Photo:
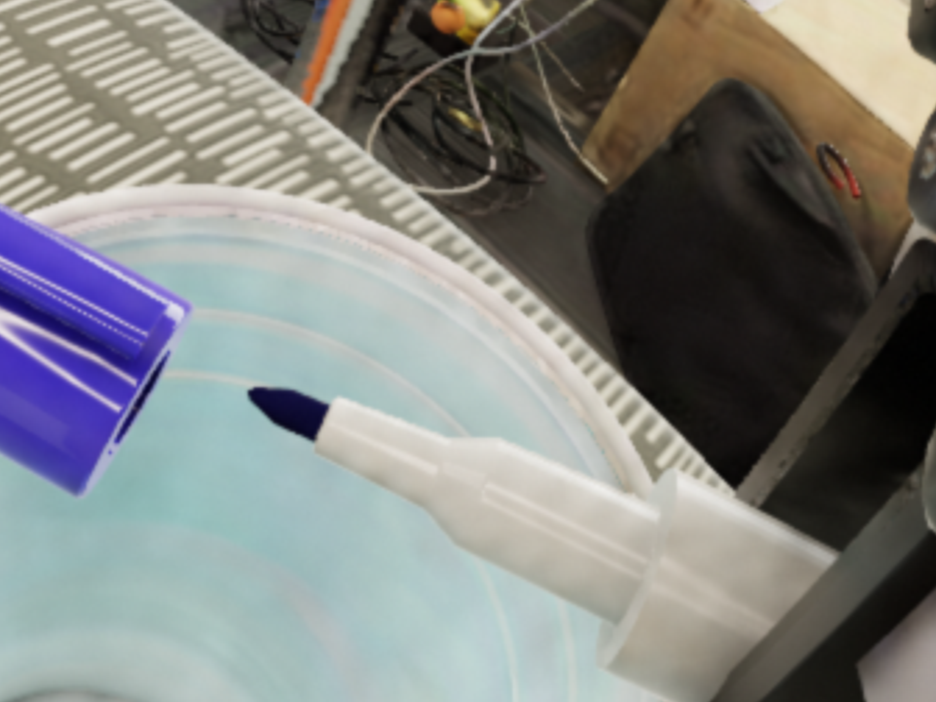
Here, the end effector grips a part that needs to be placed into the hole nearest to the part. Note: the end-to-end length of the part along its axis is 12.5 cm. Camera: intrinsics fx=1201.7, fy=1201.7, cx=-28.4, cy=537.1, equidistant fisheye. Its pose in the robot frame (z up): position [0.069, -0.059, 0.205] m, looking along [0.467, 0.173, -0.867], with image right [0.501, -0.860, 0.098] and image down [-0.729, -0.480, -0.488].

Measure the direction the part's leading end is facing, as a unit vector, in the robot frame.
[-0.01, 0.99, -0.14]
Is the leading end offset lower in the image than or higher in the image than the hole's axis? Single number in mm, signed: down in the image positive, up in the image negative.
-5.5
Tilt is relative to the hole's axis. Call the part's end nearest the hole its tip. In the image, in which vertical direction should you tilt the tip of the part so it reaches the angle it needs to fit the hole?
Up
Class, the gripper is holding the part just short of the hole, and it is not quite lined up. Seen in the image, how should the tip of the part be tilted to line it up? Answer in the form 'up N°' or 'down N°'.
up 6.6°
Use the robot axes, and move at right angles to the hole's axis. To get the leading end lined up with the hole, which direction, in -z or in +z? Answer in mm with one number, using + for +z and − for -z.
-5.0
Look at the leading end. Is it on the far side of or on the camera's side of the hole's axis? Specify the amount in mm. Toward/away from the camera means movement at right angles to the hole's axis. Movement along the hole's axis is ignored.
Unclear from this view: somewhere between 10.0 mm to the camera's side and 3.0 mm to the far side. A closer look or another angle would help.
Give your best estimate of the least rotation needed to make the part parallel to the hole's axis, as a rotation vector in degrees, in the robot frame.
[10, 0, 0]
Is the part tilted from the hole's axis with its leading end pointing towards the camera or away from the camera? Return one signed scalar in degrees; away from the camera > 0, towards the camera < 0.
7.7
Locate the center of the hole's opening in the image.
(138,399)
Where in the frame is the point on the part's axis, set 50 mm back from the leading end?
(745,617)
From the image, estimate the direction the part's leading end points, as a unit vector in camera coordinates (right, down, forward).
[-0.87, -0.40, 0.29]
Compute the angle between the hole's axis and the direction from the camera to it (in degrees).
85.5°
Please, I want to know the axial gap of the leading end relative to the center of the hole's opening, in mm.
8.3 mm
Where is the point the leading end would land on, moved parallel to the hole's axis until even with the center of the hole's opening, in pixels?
(166,346)
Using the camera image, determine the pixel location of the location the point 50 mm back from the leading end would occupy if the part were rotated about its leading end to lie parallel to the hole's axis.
(694,663)
